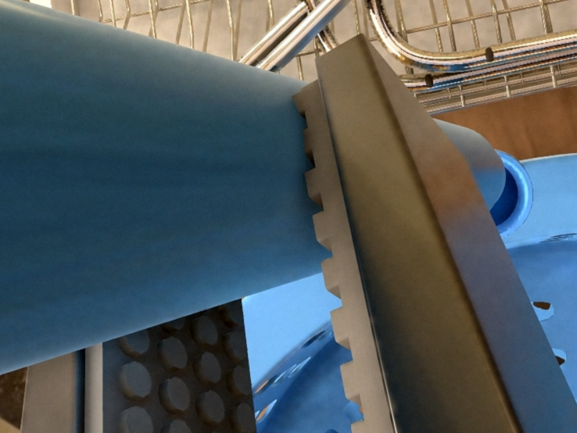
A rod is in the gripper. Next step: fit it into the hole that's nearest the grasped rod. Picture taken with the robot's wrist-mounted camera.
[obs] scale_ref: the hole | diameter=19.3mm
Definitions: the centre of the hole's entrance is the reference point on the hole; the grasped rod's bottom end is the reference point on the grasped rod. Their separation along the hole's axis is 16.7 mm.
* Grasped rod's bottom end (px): [467, 177]
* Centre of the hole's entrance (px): [486, 195]
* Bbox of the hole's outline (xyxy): [447, 156, 527, 234]
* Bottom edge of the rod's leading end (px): [467, 214]
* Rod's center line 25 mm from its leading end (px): [442, 177]
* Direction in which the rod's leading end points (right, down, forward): [0.36, -0.05, 0.93]
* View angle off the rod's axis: 11°
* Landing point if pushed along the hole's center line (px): [466, 177]
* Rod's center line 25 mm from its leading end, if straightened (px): [470, 175]
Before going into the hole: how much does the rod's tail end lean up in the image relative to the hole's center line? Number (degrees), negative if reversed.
-1
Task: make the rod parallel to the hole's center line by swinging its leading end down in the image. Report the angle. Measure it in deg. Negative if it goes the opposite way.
1
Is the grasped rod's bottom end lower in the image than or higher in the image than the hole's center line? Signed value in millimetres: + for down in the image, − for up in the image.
-4
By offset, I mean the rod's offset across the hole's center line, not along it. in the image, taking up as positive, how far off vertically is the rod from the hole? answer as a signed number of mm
+4 mm
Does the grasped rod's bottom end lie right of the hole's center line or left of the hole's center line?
Left
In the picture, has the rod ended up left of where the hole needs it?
Yes
